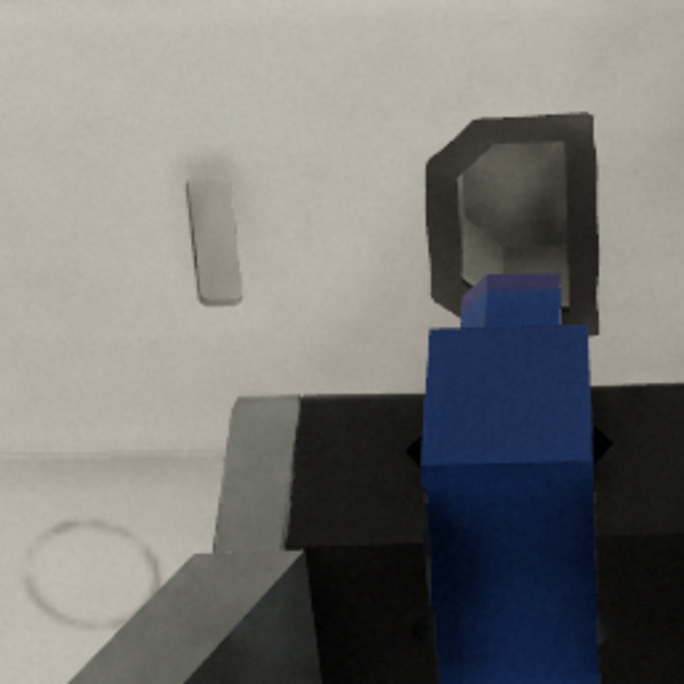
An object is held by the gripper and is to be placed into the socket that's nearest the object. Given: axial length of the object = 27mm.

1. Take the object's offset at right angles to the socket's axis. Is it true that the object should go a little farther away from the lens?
Yes
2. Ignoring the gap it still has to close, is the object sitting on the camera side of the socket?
Yes
